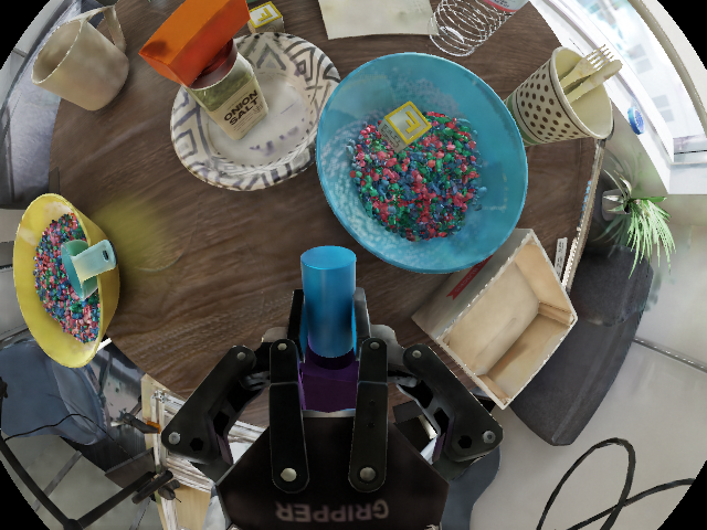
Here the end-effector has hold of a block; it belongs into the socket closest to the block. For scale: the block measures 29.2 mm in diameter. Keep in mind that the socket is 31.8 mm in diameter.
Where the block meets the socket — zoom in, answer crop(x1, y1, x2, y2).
crop(230, 200, 440, 410)
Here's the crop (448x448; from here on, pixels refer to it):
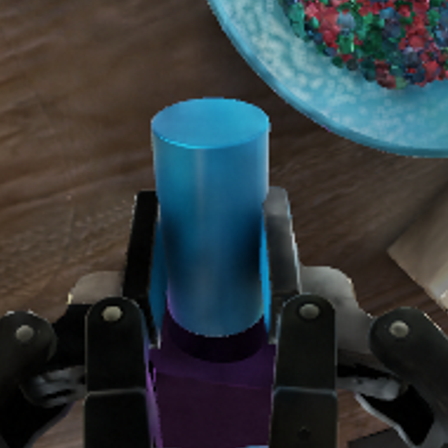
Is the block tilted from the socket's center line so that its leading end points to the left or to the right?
Right
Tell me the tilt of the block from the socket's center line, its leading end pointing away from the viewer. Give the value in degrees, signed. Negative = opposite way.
5
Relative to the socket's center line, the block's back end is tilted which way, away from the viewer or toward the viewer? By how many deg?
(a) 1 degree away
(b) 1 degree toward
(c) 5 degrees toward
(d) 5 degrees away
c
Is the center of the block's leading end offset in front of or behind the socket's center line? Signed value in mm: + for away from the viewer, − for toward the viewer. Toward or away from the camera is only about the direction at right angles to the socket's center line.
-7
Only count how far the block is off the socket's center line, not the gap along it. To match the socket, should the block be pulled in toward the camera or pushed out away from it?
Pushed out
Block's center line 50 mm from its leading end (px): [211, 154]
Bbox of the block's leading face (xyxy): [168, 273, 265, 337]
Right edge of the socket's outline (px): [264, 336]
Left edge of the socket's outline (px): [167, 320]
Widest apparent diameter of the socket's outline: 99 px
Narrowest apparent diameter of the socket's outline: 62 px
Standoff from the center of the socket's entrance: 16 mm
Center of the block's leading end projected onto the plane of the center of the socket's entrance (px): [211, 342]
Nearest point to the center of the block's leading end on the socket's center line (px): [222, 290]
